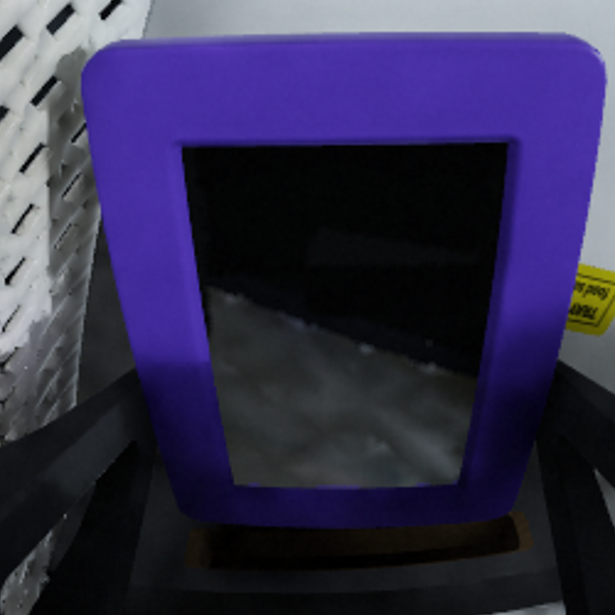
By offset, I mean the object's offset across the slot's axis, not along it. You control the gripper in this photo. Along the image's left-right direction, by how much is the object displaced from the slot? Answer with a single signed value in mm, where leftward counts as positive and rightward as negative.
+3.2 mm
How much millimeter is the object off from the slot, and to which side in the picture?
3.2 mm to the left
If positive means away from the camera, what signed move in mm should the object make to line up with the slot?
+1.7 mm
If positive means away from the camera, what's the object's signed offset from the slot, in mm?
-1.7 mm
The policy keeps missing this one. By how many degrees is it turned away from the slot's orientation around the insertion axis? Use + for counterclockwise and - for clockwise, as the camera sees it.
-2°
